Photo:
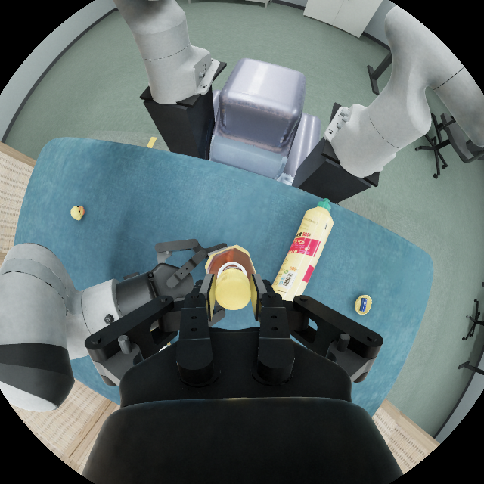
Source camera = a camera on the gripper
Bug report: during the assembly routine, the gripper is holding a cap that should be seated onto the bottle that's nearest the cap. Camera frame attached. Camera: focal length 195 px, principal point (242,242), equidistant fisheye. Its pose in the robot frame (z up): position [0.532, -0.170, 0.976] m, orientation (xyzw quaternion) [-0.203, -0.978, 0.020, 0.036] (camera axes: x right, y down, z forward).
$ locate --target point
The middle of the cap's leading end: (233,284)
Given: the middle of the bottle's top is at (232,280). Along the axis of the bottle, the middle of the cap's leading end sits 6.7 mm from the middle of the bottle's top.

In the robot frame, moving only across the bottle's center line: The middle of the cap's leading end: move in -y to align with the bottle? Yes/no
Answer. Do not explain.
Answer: Yes
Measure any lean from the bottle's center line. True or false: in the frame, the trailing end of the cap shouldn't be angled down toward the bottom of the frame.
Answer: True
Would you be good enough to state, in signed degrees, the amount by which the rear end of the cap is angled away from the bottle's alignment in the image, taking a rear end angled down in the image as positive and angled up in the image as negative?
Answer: +15°
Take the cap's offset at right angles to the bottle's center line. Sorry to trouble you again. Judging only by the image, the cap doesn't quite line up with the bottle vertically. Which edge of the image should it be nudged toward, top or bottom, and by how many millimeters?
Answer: Top, 2 mm
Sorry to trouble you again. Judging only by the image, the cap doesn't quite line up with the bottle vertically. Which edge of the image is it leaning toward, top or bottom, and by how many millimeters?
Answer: Bottom, 2 mm
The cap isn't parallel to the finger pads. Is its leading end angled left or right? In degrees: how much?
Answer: Left, 1°
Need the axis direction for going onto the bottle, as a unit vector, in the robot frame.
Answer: [0.00, 0.00, -1.00]
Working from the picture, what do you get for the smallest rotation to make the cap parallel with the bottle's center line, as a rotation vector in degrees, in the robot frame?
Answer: [14, -6, 0]
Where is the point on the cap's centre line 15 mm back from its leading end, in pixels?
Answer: (233,292)
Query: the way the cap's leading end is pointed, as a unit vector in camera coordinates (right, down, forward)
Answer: [-0.06, -0.21, 0.97]
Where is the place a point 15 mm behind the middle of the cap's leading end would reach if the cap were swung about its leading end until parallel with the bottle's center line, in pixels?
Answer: (233,287)
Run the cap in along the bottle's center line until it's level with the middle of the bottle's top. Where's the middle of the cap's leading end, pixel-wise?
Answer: (233,283)
